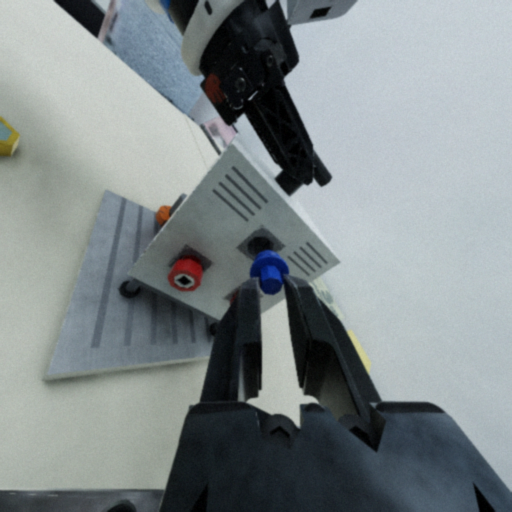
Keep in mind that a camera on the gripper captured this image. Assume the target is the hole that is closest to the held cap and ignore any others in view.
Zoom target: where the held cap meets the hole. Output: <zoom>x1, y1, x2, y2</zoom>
<zoom>210, 210, 310, 310</zoom>
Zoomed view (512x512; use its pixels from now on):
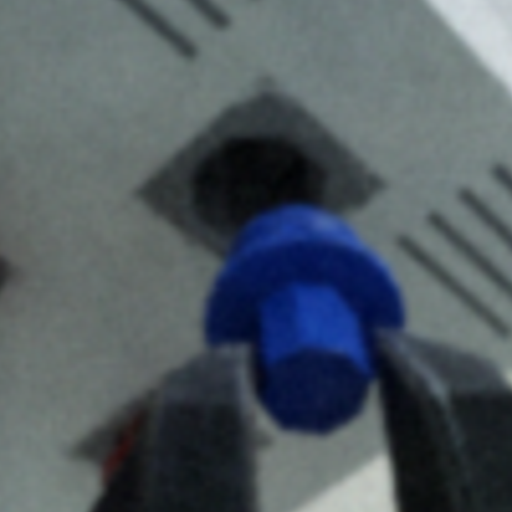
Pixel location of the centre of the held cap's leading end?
(294, 263)
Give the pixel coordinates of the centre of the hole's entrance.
(254, 193)
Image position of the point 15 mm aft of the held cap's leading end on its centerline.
(304, 324)
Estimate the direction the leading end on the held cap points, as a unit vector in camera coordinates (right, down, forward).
[-0.02, -0.45, 0.89]
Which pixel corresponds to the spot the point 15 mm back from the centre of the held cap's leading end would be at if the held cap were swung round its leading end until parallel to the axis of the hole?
(308, 342)
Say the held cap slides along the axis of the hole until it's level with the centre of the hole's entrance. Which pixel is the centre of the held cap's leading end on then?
(278, 174)
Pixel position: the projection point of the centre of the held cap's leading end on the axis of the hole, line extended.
(266, 283)
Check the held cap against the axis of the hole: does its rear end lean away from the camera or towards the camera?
Towards
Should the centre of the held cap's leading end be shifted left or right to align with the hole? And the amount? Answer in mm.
4 mm left
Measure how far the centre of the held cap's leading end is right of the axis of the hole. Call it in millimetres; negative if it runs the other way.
4
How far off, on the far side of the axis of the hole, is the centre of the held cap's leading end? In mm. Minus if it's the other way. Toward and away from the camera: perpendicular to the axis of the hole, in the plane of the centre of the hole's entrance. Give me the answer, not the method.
-3
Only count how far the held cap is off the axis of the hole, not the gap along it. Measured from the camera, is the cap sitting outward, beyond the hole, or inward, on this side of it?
Inward
